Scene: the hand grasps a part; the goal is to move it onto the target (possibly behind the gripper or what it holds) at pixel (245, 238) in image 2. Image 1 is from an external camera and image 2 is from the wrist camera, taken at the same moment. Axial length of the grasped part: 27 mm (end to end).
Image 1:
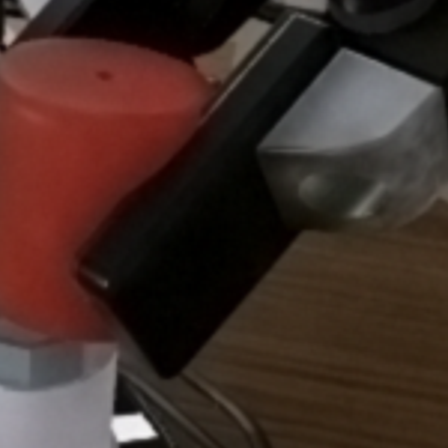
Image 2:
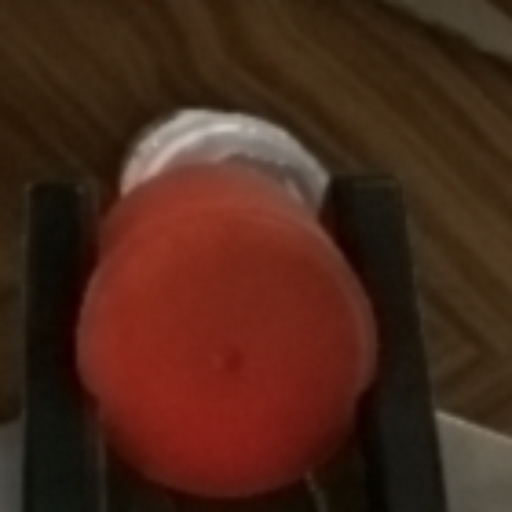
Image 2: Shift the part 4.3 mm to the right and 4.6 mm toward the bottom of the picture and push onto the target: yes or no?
No. That move goes the wrong way. Swing the part's tail end 6° toward the top of the picture, pivoting on its leading end. Shift the part 4.3 mm to the right and 4.6 mm toward the top of the picture. Then push it straight on.
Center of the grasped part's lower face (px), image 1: (78, 285)
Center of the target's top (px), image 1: (27, 305)
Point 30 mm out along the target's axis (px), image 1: (30, 73)
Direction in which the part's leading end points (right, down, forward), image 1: [-0.14, 0.78, 0.61]
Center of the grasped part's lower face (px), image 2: (207, 285)
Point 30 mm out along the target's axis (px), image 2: (282, 277)
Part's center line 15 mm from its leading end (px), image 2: (218, 324)
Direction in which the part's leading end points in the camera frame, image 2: [0.01, -0.22, 0.97]
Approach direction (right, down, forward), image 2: [0.00, -0.12, 0.99]
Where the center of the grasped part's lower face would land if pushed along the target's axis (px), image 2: (205, 280)
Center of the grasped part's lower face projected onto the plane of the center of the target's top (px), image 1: (77, 308)

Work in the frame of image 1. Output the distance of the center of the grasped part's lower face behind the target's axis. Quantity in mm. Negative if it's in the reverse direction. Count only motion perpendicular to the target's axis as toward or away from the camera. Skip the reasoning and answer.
-0.3

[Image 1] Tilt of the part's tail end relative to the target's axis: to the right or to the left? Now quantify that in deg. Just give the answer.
Right, 5°
